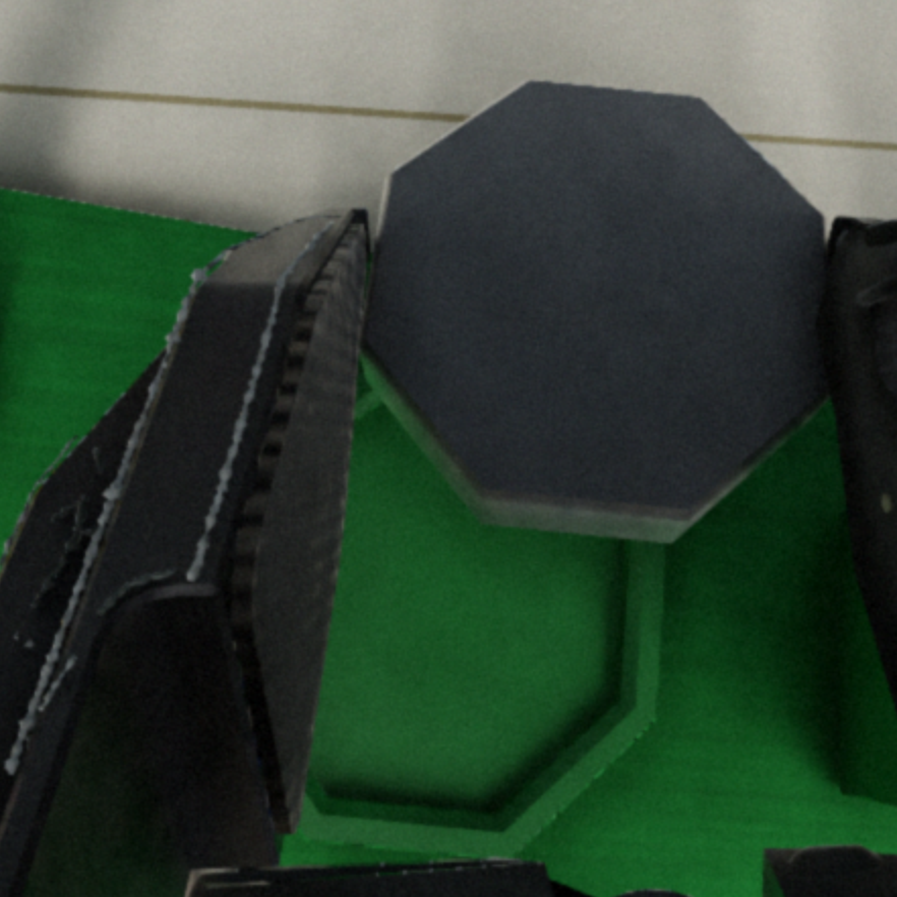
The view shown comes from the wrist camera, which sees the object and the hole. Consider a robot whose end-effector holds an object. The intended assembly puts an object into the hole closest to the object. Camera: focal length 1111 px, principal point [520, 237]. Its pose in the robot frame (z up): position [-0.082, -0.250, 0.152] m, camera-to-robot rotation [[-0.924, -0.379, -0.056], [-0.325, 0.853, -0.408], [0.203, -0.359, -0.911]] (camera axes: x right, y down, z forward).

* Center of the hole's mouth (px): [441, 592]
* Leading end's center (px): [590, 322]
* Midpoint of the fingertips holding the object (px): [599, 233]
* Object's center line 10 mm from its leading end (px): [600, 284]
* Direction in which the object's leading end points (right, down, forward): [-0.04, 0.44, 0.90]
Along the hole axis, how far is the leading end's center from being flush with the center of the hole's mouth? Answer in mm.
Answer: Can't tell exactly from nearly end-on: probably 16 to 30 mm. A look from the side would help.
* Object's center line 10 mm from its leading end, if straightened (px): [617, 292]
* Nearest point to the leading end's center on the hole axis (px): [482, 571]
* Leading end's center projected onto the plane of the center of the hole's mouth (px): [532, 386]
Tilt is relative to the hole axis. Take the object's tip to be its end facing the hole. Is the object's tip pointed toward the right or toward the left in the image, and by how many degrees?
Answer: Toward the right, 9°
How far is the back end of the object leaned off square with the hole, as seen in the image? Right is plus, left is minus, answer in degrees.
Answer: -9°
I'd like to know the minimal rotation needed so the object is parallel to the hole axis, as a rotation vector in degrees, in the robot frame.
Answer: [-1, -10, 0]
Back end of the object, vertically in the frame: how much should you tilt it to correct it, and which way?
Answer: 4°, down
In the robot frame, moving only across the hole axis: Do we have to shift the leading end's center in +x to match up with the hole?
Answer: Yes
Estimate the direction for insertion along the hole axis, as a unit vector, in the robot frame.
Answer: [0.00, 0.00, -1.00]
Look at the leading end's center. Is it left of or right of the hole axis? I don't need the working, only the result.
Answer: Right
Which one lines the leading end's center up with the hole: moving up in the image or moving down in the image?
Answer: Down
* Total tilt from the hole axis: 10 degrees
